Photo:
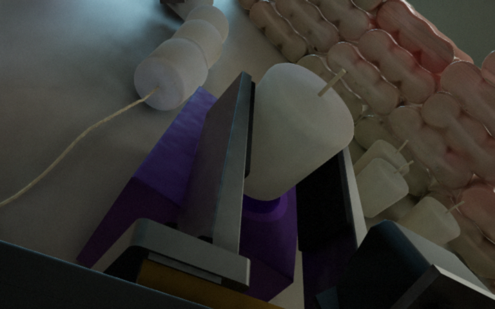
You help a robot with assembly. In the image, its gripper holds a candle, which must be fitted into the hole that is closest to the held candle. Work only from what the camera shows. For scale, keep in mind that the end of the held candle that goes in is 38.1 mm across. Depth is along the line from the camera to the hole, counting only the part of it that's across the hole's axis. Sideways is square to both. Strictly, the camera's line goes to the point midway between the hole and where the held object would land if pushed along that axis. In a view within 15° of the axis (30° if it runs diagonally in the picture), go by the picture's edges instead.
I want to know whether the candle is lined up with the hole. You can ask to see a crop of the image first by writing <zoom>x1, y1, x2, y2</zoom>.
<zoom>130, 40, 370, 280</zoom>
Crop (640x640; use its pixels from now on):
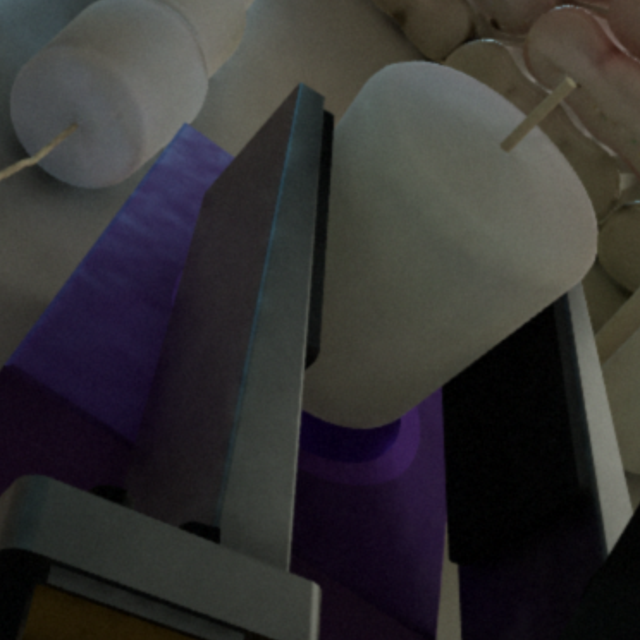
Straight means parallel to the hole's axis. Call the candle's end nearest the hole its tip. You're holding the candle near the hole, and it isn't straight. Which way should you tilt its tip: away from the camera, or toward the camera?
toward
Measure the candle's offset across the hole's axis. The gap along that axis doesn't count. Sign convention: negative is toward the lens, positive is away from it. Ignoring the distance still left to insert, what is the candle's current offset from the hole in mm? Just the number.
1.9
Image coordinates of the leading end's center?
(322,339)
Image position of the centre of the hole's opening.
(302,360)
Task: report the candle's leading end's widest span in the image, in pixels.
217 px
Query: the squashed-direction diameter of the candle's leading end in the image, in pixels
137 px
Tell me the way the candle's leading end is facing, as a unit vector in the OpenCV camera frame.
[-0.53, 0.58, 0.62]
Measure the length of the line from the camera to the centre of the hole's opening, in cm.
16.6 cm
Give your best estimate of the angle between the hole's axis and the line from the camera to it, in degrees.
57°
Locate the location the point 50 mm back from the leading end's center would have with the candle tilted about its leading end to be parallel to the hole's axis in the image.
(538,100)
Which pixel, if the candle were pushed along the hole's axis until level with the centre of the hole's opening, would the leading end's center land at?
(307,355)
